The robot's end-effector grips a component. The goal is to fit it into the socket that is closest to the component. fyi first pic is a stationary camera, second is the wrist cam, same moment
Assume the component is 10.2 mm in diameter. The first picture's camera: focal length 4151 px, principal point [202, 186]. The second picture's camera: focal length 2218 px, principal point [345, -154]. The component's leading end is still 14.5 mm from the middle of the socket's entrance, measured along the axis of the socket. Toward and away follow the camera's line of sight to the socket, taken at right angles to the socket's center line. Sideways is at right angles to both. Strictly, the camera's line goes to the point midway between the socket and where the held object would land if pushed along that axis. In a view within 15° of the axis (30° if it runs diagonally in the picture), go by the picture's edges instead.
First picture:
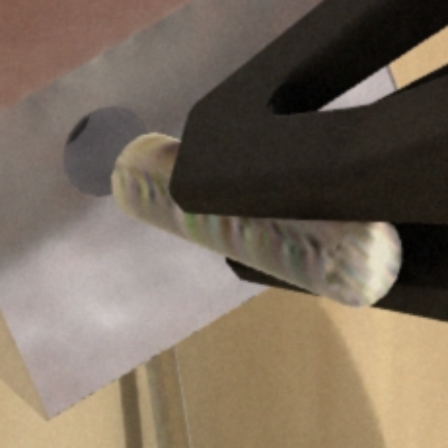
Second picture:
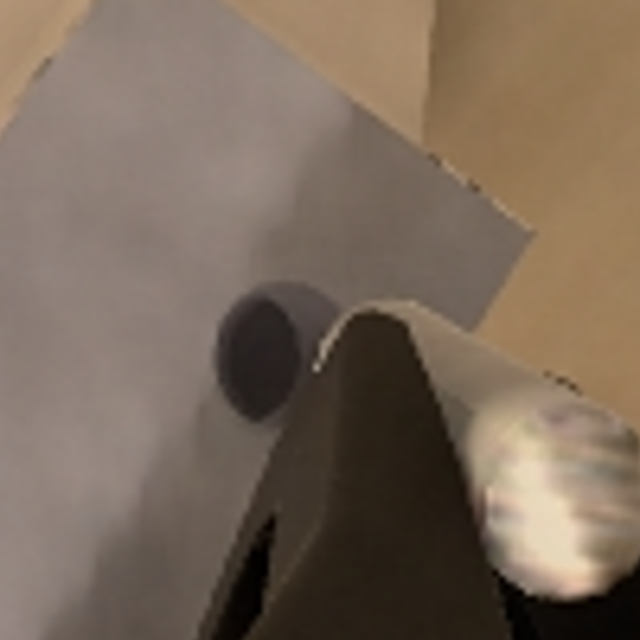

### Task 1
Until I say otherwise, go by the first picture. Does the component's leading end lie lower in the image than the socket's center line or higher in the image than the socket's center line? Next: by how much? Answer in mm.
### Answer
0 mm
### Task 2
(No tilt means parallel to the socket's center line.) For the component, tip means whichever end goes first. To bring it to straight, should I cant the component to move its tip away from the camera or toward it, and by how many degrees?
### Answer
Tip away from the camera, 3°
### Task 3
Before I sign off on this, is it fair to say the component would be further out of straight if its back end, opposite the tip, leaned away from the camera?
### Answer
Yes
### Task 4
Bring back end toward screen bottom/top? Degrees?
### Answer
Toward screen bottom, 9°
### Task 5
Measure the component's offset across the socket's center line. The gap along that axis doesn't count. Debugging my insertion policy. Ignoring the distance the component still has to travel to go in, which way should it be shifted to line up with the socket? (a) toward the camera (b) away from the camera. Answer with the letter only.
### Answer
b
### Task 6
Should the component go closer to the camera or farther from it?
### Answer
Farther
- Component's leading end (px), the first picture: [141, 173]
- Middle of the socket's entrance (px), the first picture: [106, 151]
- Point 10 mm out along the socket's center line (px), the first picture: [142, 179]
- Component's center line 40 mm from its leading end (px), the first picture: [344, 253]
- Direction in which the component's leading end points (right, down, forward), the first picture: [-0.56, -0.22, 0.80]
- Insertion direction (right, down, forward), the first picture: [-0.44, -0.33, 0.84]
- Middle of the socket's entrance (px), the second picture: [285, 355]
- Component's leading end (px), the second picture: [382, 368]
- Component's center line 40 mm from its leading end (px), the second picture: [548, 486]
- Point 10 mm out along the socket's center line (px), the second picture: [320, 355]
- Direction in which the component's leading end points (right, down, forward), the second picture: [-0.21, 0.07, 0.98]
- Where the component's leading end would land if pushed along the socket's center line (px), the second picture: [326, 368]
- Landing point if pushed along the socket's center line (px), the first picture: [89, 133]
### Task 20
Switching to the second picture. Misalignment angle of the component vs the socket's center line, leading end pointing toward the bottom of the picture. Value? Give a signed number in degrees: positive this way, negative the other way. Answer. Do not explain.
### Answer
-9
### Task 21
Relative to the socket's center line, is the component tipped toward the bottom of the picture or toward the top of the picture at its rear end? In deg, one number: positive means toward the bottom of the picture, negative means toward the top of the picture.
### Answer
+9
